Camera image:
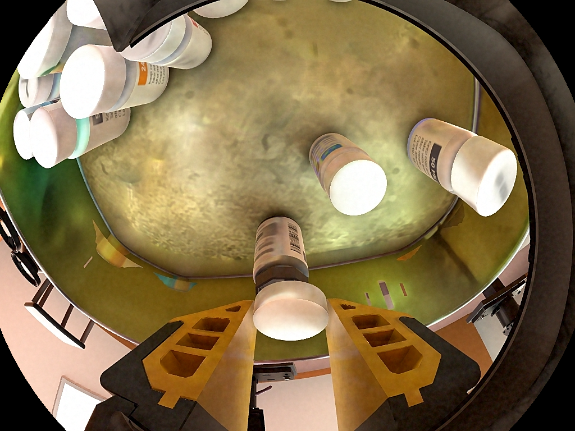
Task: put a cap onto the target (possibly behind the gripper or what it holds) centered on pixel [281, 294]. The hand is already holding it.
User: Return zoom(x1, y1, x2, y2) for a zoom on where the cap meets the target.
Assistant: zoom(230, 240, 360, 370)
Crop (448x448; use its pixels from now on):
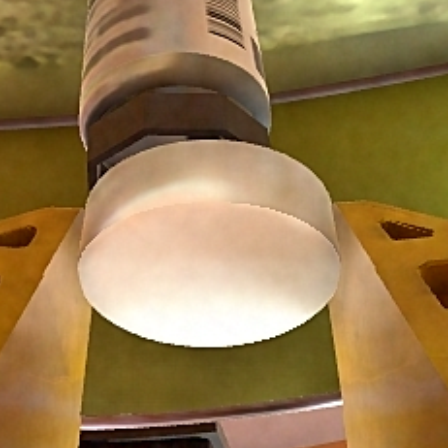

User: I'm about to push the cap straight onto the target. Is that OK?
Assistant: No. Tilt the cap's rear end 3 deg to the right and 6 deg further from the camera, pivoting on its leading end. Move the cap 3.8 mm to the left and 1.9 mm further from the camera. Then slide it straight on.

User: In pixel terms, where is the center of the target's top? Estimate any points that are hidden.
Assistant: (178, 186)

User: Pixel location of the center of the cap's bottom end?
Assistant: (208, 222)

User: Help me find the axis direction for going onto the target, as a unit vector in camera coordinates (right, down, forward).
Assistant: [-0.06, -0.54, 0.84]

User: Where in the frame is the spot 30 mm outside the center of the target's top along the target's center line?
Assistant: (189, 380)

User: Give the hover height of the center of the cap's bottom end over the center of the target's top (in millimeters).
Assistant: 7.9 mm

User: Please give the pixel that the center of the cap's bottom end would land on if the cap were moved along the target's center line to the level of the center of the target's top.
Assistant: (204, 176)

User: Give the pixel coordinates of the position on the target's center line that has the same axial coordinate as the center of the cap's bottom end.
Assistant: (181, 231)
